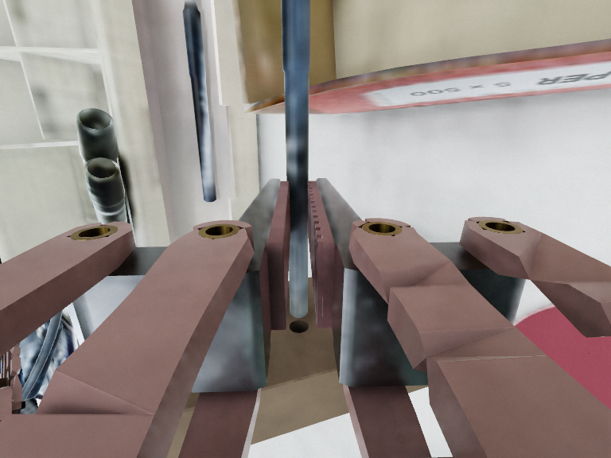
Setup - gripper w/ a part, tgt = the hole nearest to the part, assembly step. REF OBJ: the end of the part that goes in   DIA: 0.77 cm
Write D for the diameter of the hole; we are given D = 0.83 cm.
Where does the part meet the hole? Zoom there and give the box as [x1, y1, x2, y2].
[270, 270, 370, 370]
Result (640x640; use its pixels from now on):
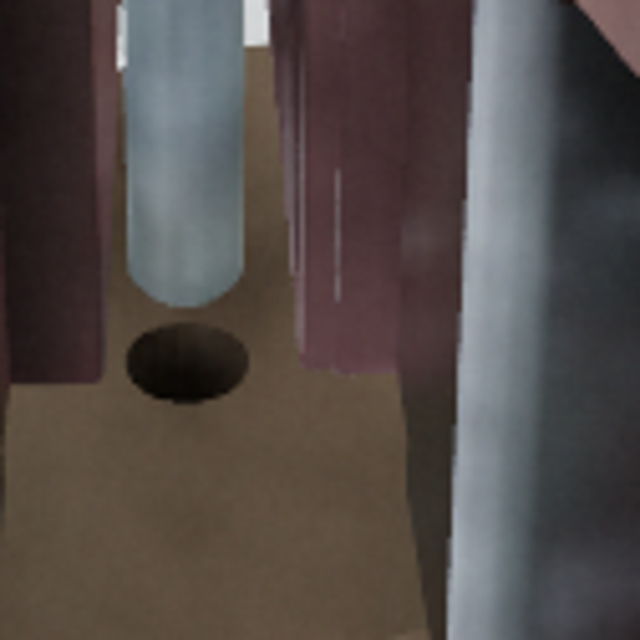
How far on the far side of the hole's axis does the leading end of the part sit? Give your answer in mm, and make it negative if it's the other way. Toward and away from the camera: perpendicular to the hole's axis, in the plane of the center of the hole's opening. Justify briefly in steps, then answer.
Leading end at (186, 276), hole at (187, 361)
Gap along the axis ≈ 5.0 mm
Pushed straight in, it lands at (186, 338)
Its miss has a component of 23.3 px away from the camera
Scale that way ≈ 9.4 px/mm
Offset = 23.3 / 9.4 = 2.5 mm
=> 2.5
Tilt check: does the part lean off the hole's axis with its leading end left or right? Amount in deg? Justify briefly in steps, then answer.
Leading end at (186, 276)
10 mm back along its center line: (185, 154)
If it were straight, that would be at (186, 148)
The difference has a component of 1.6 px left
At about 15.17 px/mm, that's 1.6 / 15.17 = 0.1 mm
Its tail end leans asin(0.1 / 10) = 1° that way, so its leading end points right
=> 1° right
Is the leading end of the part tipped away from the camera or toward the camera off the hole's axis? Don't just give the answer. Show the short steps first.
Leading end at (186, 276)
10 mm back along its center line: (185, 154)
If it were straight, that would be at (186, 148)
The difference has a component of 6.2 px toward the camera
At about 8.29 px/mm, that's 6.2 / 8.29 = 0.7 mm
Its tail end leans asin(0.7 / 10) = 4° that way, so its leading end points away from the camera
=> away
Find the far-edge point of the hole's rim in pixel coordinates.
(187, 322)
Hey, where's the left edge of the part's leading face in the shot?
(128, 277)
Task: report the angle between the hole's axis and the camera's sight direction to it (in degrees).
52
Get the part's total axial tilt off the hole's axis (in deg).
4
